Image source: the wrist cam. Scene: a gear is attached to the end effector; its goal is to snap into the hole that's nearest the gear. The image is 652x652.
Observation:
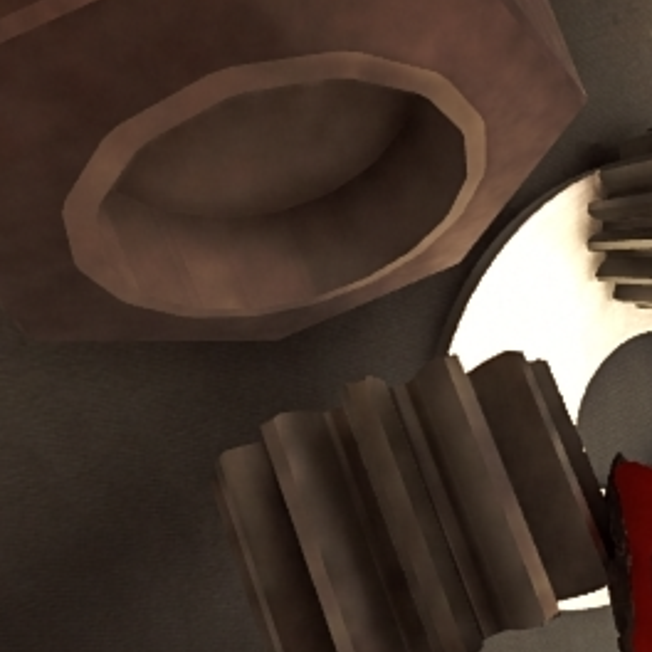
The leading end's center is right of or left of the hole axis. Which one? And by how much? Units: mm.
0.0 mm
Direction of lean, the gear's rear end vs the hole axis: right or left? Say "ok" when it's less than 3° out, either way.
ok
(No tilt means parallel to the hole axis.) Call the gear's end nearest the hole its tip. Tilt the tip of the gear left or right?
Left
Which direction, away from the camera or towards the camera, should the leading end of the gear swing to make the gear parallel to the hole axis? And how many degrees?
Towards, 8°
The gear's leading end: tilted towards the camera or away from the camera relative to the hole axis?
Away
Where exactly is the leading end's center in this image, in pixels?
(391, 429)
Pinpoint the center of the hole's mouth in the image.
(305, 225)
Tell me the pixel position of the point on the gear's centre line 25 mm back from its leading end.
(461, 618)
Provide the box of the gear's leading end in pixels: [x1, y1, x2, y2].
[209, 346, 545, 490]
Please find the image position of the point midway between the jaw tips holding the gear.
(454, 526)
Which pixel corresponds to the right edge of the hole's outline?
(467, 172)
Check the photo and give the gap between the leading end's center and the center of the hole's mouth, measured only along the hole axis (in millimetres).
27.5 mm
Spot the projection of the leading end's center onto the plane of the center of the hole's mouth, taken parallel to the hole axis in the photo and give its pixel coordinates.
(305, 225)
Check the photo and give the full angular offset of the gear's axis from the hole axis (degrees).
8°
